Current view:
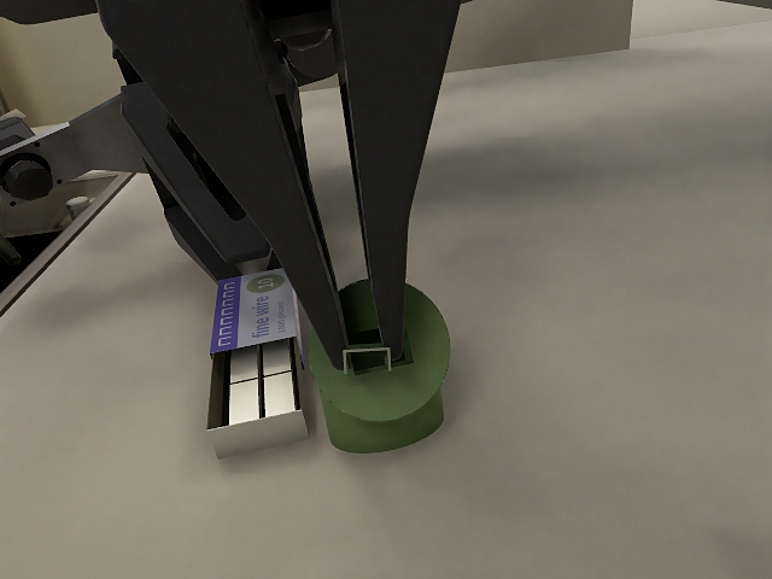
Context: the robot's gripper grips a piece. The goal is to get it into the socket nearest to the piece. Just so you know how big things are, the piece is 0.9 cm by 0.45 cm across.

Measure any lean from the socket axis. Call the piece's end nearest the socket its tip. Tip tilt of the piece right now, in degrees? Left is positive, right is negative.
-3.5°

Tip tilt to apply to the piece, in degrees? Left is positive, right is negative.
+3.5°

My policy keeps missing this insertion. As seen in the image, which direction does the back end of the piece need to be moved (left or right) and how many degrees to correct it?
Right, 3.5 degrees

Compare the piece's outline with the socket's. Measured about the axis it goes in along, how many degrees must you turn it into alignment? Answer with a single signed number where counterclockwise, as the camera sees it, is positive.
+8.8 degrees

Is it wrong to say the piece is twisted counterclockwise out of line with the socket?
Yes

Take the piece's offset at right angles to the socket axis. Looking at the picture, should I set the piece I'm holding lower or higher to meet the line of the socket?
higher

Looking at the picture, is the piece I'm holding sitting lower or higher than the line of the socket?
lower

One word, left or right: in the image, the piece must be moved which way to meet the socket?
right

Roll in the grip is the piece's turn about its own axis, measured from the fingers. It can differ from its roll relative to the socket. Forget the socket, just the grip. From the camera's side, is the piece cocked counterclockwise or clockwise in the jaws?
clockwise
